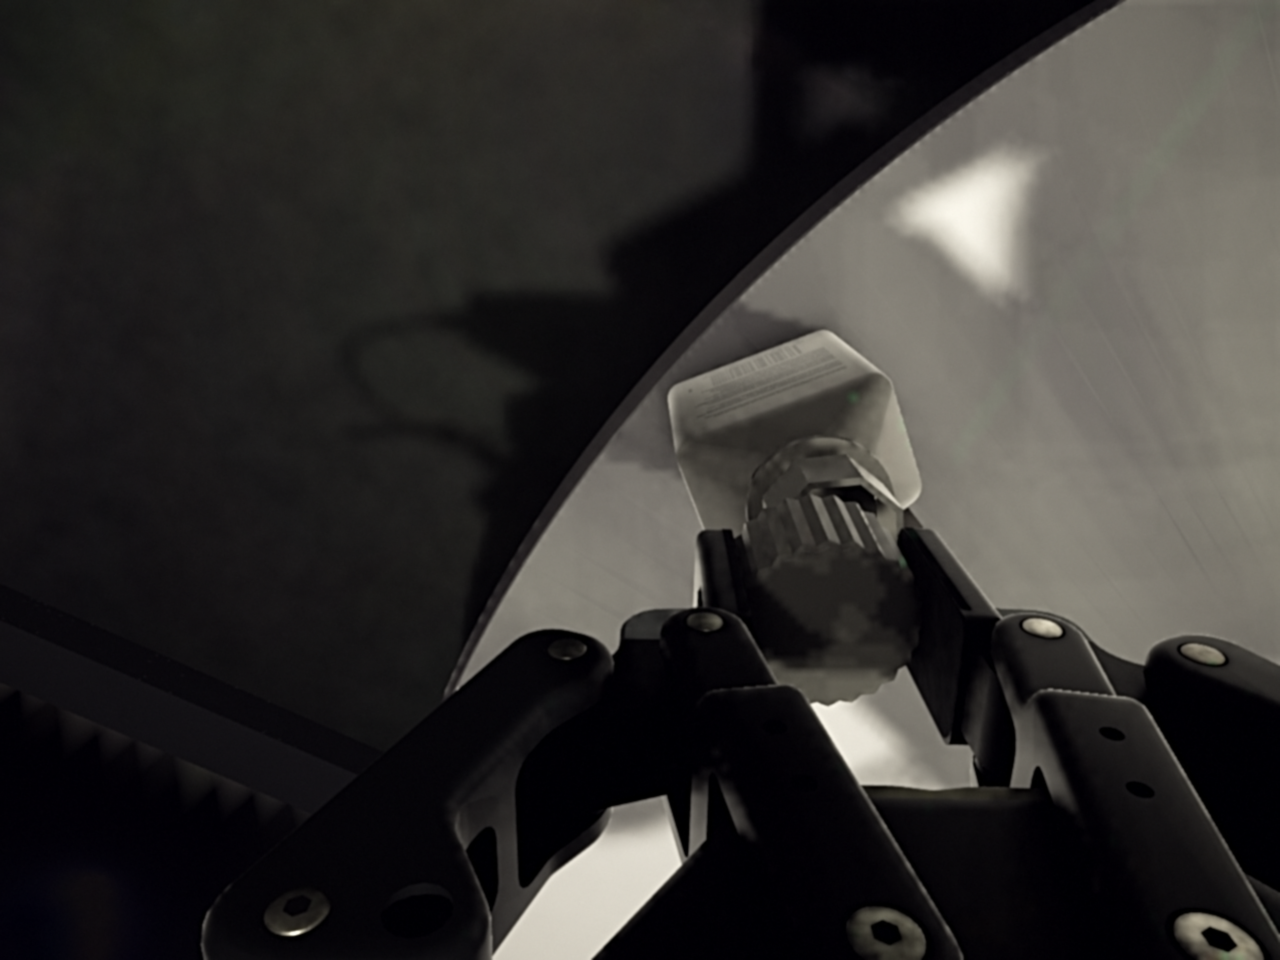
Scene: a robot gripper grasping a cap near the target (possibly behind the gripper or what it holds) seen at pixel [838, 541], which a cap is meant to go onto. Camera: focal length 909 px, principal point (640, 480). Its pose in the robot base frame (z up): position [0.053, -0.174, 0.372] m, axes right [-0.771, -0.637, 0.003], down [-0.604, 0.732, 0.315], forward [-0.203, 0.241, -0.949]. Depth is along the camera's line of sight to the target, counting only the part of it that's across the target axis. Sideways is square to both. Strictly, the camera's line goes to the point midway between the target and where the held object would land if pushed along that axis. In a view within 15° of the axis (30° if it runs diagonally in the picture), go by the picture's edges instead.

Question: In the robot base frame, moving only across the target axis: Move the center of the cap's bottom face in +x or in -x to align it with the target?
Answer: -x
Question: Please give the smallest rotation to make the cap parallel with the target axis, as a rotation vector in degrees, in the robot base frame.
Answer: [3, 2, 0]
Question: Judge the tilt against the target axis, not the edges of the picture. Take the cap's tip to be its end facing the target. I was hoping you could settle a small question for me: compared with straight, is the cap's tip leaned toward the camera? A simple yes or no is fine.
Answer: Yes
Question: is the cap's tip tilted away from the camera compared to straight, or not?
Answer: no
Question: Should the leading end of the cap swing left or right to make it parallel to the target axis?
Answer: Left
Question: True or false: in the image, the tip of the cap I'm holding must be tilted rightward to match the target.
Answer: False
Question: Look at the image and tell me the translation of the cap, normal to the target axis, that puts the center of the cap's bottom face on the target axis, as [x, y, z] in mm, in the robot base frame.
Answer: [-5.1, -6.3, 0.0]
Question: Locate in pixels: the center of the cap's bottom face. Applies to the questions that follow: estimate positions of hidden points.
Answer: (809, 575)
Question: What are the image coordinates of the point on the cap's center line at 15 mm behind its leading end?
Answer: (824, 617)
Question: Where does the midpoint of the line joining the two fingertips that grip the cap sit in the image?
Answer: (810, 574)
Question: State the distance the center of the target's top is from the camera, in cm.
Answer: 18.5 cm
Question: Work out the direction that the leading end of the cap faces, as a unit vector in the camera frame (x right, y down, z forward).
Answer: [0.00, -0.38, 0.92]
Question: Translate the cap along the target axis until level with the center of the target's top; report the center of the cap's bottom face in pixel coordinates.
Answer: (798, 549)
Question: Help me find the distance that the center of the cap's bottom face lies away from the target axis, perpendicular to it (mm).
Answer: 8.1 mm
